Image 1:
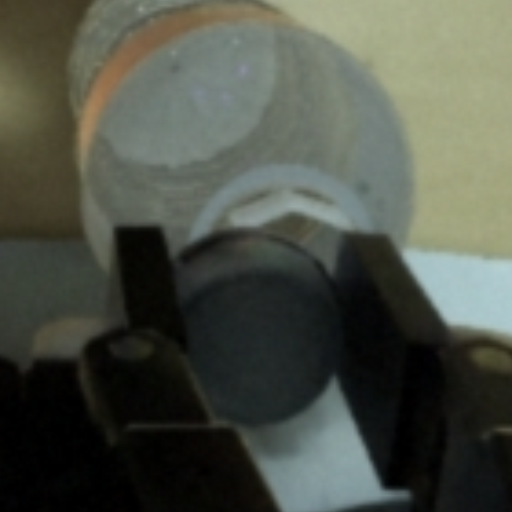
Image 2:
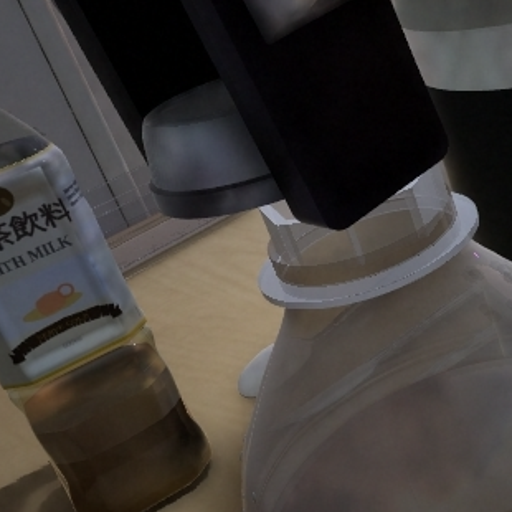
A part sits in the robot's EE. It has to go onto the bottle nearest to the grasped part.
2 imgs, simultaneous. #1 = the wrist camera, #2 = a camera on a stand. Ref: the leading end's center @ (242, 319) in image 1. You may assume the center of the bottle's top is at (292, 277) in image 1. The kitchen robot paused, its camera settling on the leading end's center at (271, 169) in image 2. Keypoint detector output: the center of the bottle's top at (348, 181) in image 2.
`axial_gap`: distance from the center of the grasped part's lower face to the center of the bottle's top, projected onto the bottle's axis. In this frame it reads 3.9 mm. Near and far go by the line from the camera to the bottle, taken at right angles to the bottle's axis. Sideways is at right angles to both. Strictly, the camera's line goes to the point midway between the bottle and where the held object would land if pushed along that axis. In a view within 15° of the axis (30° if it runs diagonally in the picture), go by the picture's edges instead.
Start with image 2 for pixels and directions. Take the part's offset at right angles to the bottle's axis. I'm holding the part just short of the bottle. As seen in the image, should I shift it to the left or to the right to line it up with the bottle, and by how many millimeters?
To the right, 9 mm
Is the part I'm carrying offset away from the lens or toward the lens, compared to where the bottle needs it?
It's offset away from the lens.
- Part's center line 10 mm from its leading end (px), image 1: (254, 345)
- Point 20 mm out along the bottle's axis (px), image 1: (322, 327)
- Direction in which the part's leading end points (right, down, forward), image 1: [-0.01, -0.26, 0.97]
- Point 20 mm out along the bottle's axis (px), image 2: (296, 40)
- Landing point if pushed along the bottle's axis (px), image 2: (281, 195)
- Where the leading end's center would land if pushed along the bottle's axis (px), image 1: (238, 310)
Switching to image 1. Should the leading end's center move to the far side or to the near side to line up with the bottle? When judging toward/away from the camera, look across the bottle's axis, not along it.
Near side
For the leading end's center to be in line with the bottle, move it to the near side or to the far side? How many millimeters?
1 mm to the near side
